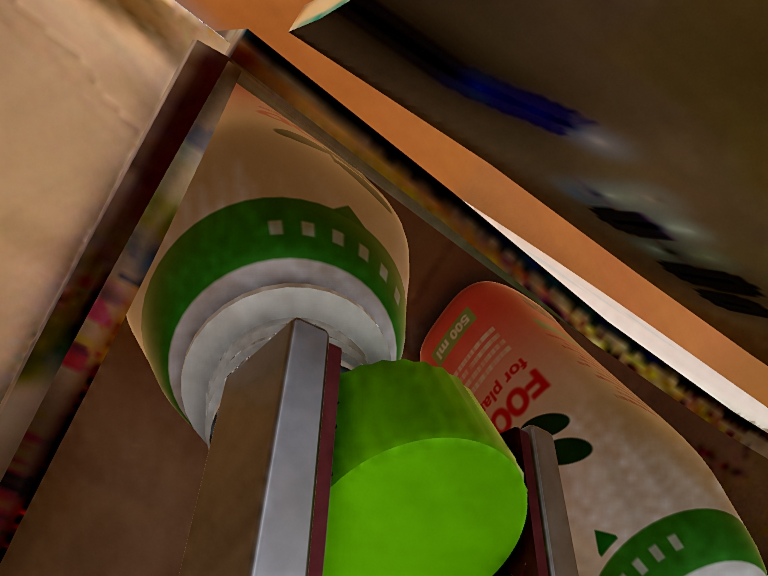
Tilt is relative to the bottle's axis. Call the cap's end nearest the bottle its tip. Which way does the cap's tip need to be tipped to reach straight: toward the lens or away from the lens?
Away from the lens, by 3°.
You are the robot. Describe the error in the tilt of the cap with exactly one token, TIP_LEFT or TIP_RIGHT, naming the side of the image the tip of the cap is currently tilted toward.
TIP_LEFT
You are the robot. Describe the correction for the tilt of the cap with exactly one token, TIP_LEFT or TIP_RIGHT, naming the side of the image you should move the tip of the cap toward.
TIP_RIGHT
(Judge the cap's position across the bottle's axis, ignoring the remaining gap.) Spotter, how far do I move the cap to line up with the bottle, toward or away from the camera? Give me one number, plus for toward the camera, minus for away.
+4 mm
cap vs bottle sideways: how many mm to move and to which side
10 mm, left
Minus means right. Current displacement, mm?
-10 mm
